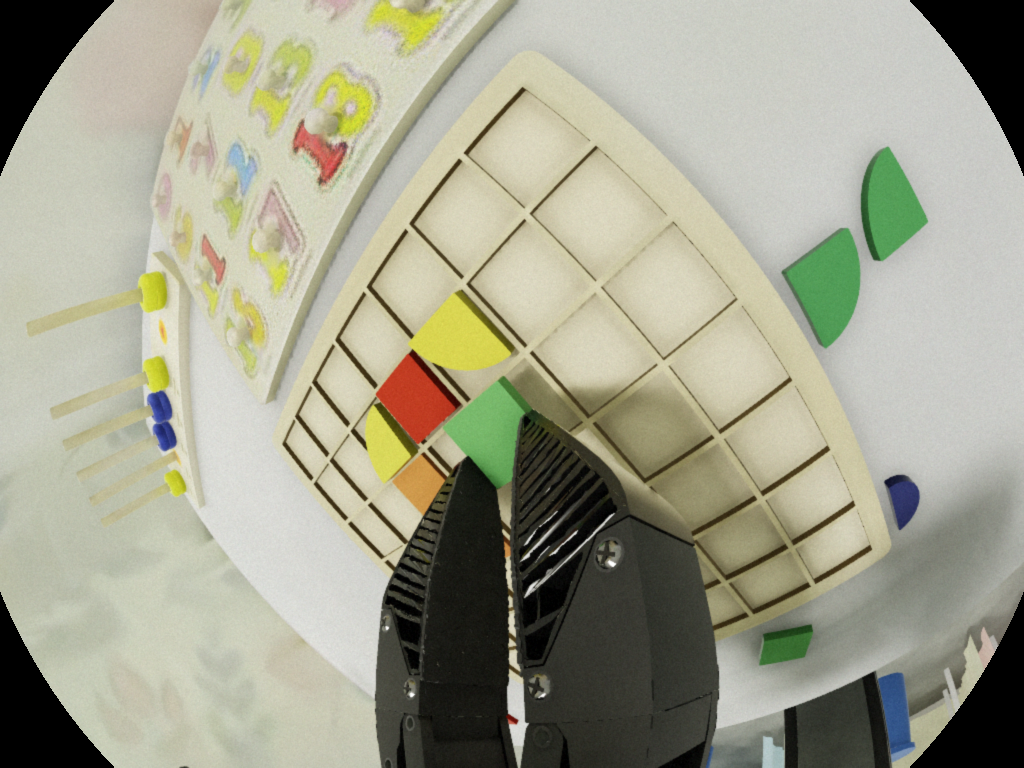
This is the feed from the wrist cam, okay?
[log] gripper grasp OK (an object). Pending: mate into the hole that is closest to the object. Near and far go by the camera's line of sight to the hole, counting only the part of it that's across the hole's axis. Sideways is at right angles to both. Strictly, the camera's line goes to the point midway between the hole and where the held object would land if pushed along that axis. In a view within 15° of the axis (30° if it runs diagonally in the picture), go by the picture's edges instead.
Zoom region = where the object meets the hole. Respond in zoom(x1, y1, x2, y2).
zoom(430, 260, 640, 470)
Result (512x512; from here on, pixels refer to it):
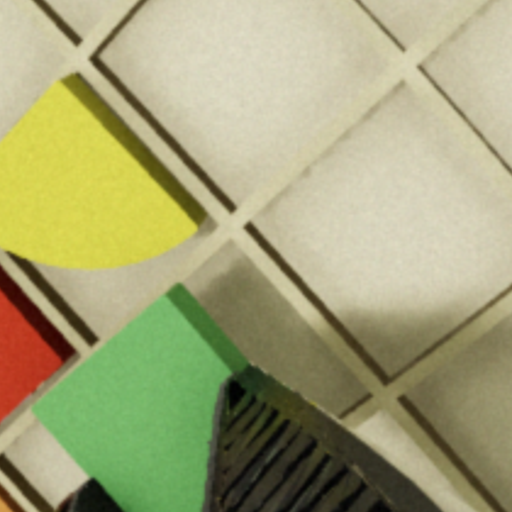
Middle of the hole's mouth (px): (230, 377)
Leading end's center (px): (177, 419)
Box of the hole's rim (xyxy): [99, 236, 375, 500]
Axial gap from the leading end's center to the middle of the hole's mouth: 12.3 mm
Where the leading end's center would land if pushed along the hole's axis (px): (211, 380)

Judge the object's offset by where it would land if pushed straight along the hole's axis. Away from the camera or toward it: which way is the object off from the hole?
away

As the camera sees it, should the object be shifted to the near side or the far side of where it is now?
the near side

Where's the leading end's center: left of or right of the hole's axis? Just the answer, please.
Left

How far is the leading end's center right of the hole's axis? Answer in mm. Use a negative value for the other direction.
-1.8

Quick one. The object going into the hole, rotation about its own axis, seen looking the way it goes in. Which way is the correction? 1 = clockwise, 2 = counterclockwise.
2

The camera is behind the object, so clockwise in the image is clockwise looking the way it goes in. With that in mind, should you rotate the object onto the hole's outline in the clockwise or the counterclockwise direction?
Rotate it in the counterclockwise direction.
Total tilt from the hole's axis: 1°
